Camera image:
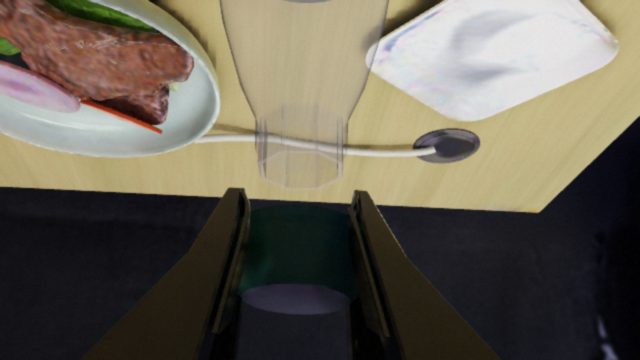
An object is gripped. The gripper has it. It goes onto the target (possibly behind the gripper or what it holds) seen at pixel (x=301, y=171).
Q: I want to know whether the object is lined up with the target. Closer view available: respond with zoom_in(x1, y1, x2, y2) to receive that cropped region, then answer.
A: zoom_in(160, 100, 410, 350)
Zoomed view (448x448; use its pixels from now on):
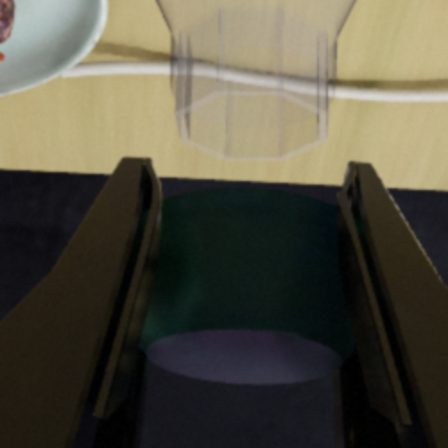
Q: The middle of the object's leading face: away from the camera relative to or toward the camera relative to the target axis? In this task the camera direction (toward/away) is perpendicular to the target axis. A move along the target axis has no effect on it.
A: Toward
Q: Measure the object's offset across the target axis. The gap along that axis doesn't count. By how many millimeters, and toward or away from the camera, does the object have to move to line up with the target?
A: 3 mm away from the camera.
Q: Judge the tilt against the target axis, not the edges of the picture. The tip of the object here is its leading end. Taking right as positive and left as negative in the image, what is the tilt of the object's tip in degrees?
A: 2°
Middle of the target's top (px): [253, 127]
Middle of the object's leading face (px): [251, 233]
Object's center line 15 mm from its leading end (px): [245, 333]
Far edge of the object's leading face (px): [250, 271]
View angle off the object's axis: 68°
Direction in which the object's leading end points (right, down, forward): [0.04, -0.89, 0.45]
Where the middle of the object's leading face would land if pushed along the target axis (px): [253, 118]
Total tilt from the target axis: 2°
